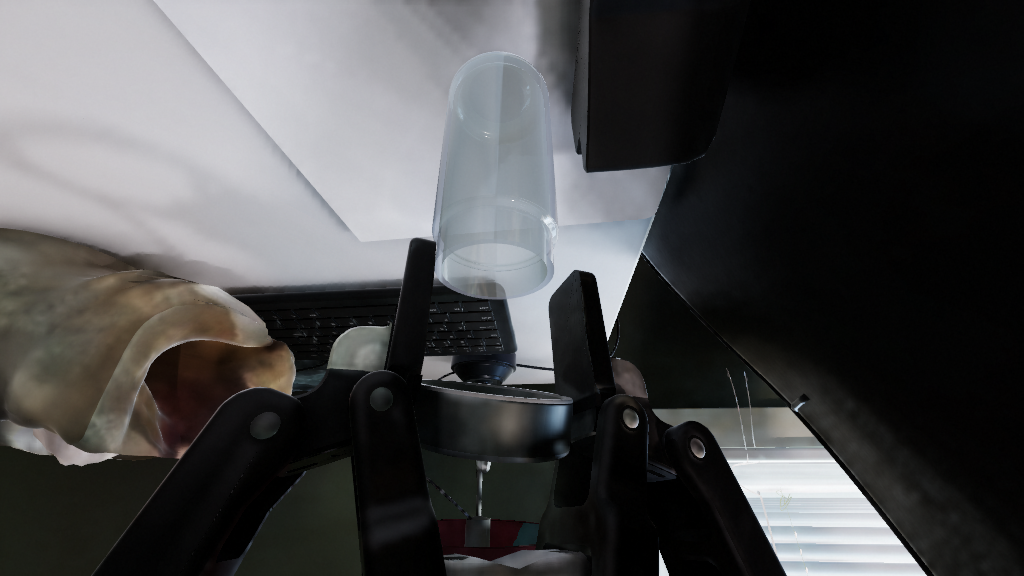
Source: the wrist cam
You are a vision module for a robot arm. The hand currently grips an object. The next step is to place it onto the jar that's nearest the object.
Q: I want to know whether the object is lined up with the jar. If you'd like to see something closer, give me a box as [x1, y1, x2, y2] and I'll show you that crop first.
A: [340, 210, 670, 540]
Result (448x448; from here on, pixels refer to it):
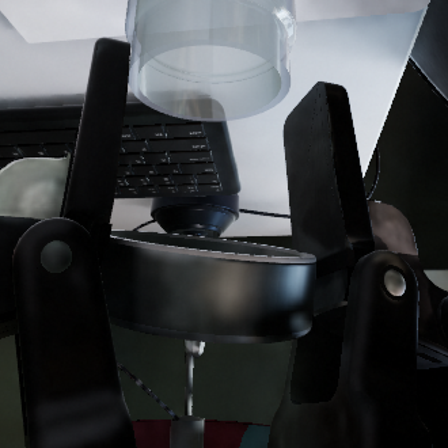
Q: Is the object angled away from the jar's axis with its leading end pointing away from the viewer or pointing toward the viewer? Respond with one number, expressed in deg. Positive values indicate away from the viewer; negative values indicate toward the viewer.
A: -16
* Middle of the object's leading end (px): (205, 242)
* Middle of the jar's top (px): (209, 86)
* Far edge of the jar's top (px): (209, 122)
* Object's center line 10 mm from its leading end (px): (199, 294)
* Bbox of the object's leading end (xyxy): [93, 229, 316, 258]
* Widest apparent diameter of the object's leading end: 225 px
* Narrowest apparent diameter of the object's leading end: 14 px
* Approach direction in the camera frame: [0.00, -0.88, 0.47]
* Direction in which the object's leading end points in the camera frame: [0.11, -0.97, 0.21]
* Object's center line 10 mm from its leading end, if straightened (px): (204, 295)
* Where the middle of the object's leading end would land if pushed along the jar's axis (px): (209, 85)
